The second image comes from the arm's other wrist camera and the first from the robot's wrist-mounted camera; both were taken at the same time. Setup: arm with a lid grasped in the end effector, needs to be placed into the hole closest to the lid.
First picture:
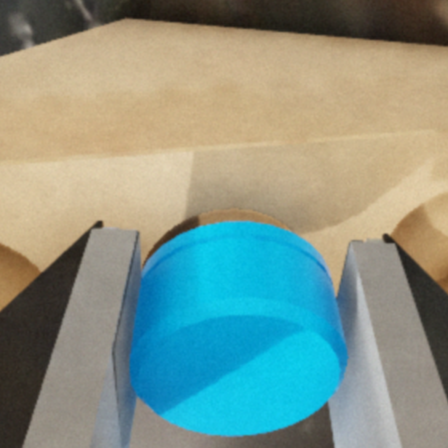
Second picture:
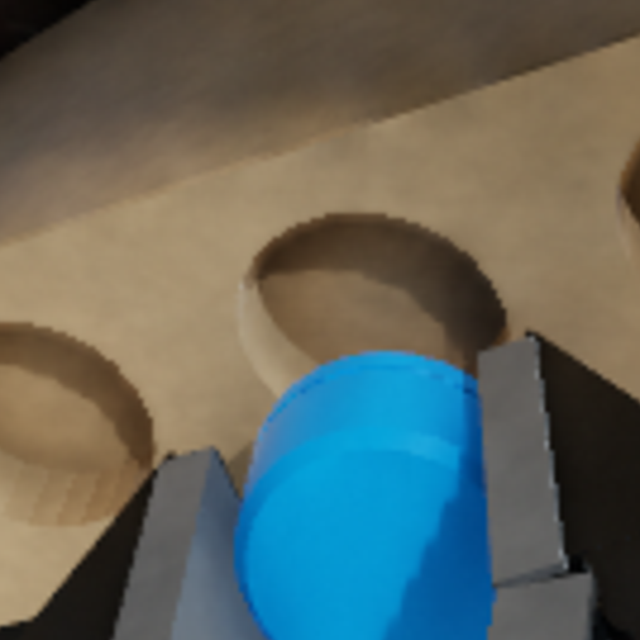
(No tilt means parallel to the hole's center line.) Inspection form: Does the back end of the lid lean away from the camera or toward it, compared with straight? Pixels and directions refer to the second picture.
The back end leans 10.3° toward the camera.
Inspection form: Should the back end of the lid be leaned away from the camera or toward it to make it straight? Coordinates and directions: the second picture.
The back end should be leaned 10.3° away from the camera.
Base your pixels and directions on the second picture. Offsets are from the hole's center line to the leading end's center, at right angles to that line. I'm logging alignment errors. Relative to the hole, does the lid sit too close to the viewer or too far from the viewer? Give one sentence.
It sits too far from the viewer.
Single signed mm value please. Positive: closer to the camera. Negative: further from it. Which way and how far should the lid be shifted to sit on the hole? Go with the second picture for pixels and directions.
7.1
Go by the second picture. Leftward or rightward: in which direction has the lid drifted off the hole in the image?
Rightward
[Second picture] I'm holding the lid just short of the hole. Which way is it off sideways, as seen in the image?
Right.
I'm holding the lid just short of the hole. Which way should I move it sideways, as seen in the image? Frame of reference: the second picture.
Left.
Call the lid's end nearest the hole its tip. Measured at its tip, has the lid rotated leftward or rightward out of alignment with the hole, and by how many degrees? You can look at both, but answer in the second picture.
Leftward, 2.0°
